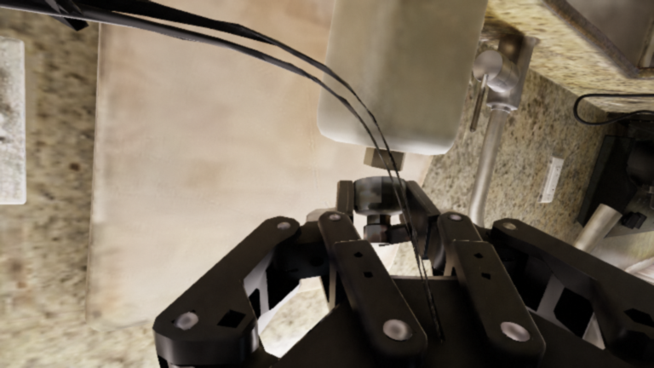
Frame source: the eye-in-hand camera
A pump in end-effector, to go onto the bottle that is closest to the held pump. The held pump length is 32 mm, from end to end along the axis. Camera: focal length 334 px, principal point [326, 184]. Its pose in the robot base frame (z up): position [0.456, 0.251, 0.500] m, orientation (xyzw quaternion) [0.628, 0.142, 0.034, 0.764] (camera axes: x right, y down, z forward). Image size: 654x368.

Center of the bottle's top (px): [382, 167]
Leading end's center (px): [379, 181]
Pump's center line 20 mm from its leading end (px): [378, 222]
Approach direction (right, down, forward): [0.18, -0.97, -0.17]
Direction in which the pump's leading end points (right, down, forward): [0.05, -0.97, 0.23]
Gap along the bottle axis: 7.0 mm
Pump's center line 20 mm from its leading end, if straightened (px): [371, 220]
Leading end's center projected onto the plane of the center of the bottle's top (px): [382, 167]

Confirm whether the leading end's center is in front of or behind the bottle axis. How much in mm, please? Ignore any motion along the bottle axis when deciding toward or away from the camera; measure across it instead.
Can't tell exactly from this view: somewhere between 9.0 mm in front and 14.0 mm behind. A closer look or another angle would help.

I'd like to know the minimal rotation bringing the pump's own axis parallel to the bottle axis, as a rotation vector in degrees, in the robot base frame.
[25, -1, 0]

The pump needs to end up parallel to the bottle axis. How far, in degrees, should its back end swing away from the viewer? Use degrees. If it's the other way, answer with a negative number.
22.2

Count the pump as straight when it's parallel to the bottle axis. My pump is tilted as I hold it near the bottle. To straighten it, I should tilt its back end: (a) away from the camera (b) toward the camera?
a

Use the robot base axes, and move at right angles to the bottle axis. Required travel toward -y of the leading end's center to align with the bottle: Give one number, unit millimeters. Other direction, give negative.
3.2

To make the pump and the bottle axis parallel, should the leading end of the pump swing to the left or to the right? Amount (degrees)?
10.6° right

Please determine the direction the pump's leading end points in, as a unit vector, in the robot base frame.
[-0.02, -0.41, -0.91]
